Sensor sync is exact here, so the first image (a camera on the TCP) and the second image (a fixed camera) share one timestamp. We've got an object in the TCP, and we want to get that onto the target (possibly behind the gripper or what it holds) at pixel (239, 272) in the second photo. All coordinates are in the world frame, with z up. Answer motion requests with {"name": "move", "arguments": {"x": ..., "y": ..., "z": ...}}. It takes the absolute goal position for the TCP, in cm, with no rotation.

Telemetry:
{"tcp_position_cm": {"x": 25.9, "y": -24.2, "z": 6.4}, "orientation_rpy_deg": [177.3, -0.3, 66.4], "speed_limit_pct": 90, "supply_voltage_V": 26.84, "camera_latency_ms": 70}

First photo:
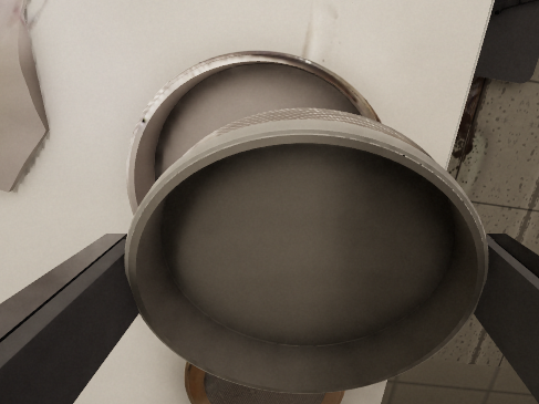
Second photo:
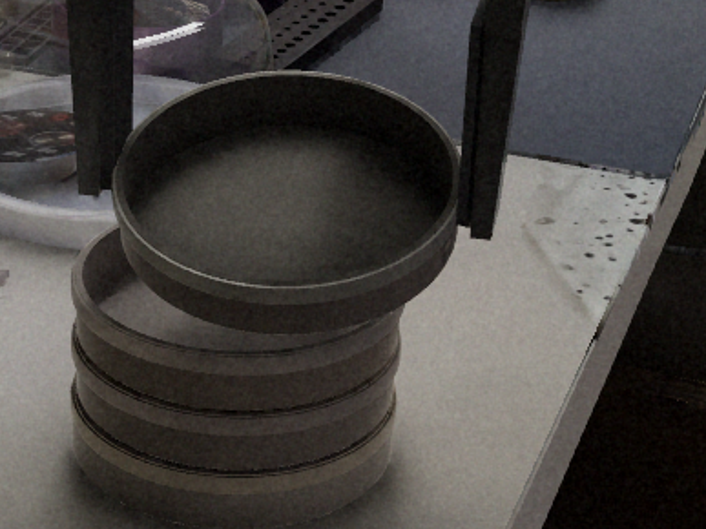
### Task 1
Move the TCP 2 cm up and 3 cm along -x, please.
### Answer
{"name": "move", "arguments": {"x": 22.9, "y": -24.2, "z": 8.4}}
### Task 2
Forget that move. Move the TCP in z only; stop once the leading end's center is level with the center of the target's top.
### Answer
{"name": "move", "arguments": {"x": 25.9, "y": -24.2, "z": 4.7}}
